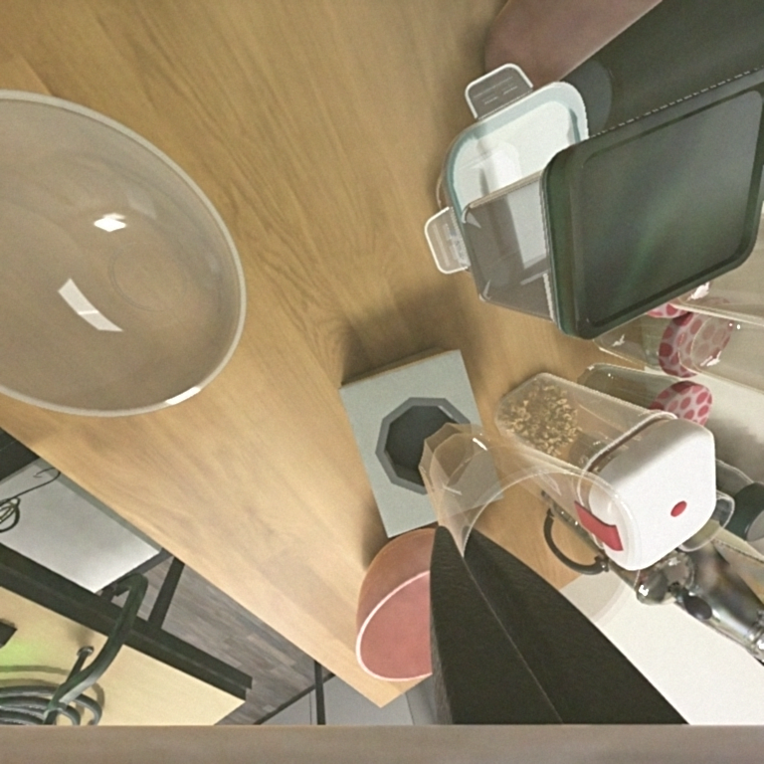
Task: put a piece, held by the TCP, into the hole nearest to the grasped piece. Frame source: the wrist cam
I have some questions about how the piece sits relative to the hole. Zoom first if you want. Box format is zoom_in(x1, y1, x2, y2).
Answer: zoom_in(330, 360, 590, 620)
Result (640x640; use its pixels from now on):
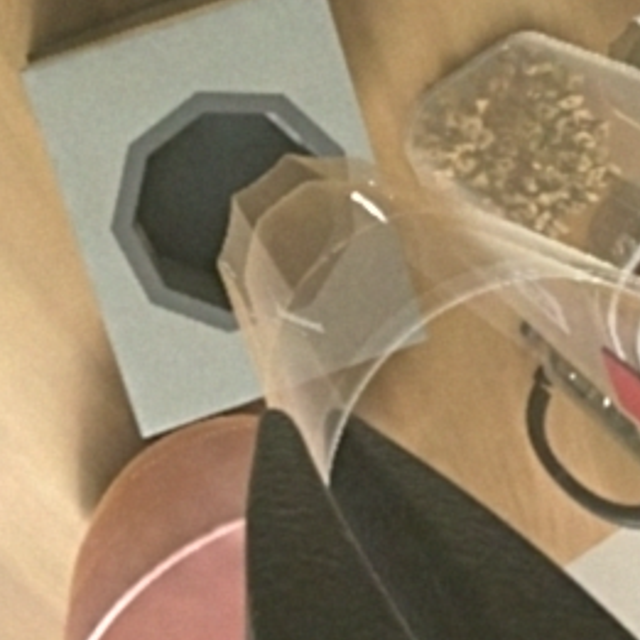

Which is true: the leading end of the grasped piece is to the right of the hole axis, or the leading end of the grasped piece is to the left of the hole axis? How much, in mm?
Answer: right, 26.9 mm

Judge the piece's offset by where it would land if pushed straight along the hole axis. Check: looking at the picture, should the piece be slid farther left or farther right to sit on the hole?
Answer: Farther left

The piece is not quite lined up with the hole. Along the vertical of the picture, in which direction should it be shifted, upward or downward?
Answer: Upward

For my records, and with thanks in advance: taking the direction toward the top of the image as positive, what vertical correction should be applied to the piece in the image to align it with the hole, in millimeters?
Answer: +10.7 mm

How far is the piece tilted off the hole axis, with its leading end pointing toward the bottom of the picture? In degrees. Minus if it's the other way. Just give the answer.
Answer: -1

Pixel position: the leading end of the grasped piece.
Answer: (313,244)

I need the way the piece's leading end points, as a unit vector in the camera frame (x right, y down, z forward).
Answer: [-0.06, -0.07, 1.00]

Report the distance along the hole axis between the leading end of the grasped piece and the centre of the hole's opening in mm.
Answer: Unclear at this size: probably 0 to 24 mm. A closer look would help.

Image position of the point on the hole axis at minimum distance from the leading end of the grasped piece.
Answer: (239,216)

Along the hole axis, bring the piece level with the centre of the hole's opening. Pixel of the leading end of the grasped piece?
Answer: (306,237)
